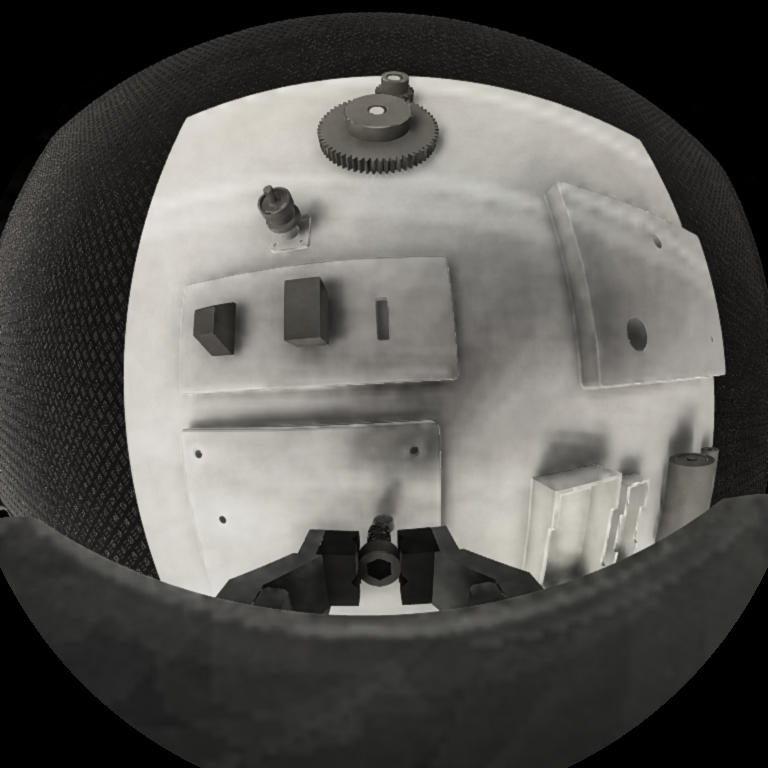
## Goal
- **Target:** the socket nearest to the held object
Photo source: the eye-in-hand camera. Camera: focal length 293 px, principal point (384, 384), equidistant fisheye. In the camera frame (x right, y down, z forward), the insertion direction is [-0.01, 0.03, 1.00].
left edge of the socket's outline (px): (371, 524)
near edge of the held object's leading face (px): (379, 521)
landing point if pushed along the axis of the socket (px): (379, 524)
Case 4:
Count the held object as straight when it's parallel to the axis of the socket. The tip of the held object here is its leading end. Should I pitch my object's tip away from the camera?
No.
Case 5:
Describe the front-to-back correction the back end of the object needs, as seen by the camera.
Leaning away from the camera
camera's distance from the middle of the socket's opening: 11.9 cm
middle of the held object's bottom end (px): (379, 531)
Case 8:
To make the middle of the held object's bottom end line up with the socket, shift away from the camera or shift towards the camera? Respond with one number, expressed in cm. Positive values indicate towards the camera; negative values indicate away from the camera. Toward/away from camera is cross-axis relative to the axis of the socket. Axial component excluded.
-0.01
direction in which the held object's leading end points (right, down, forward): [-0.02, 0.10, 1.00]
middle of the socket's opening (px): (383, 524)
